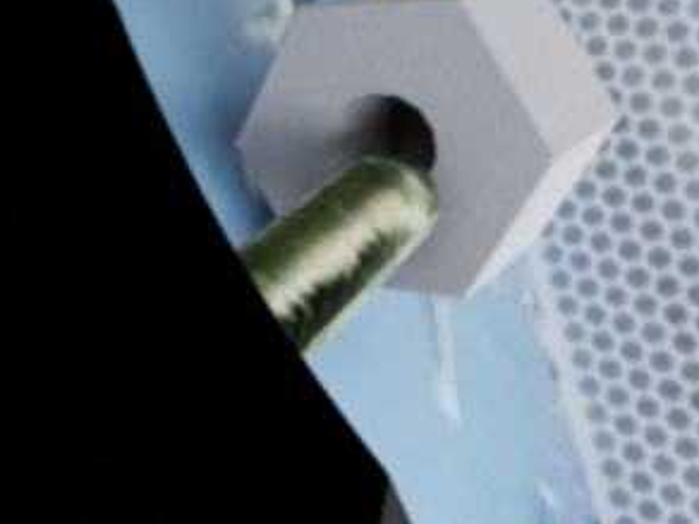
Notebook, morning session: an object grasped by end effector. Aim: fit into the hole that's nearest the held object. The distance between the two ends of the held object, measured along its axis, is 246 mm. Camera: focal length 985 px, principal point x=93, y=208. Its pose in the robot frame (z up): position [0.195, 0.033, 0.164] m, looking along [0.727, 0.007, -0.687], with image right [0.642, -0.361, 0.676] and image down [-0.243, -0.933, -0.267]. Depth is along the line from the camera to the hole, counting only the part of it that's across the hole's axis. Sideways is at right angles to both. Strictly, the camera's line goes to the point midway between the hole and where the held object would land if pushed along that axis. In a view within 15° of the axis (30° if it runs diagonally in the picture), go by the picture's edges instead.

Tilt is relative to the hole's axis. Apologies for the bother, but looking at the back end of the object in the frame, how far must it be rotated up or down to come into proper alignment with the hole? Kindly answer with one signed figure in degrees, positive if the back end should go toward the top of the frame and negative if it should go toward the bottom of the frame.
+6°
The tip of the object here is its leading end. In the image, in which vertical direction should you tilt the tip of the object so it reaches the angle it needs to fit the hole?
Down
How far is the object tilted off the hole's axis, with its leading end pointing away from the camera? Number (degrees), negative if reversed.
1
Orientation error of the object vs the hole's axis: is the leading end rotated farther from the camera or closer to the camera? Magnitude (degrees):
1° farther
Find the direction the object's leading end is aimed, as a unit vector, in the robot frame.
[0.99, 0.10, -0.03]
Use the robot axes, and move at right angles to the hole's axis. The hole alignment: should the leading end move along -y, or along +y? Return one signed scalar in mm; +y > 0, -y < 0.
12
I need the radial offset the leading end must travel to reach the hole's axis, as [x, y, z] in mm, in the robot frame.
[0.0, 11.7, 1.6]
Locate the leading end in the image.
x=385, y=200
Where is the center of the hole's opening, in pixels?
x=378, y=150
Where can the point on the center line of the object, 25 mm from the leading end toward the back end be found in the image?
x=344, y=237
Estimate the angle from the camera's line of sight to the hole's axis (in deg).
27
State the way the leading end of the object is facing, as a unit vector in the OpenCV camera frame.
[0.58, -0.33, 0.75]
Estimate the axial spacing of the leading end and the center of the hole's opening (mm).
3
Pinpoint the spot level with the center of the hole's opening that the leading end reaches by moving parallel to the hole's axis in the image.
x=390, y=198
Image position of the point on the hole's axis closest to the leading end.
x=373, y=152
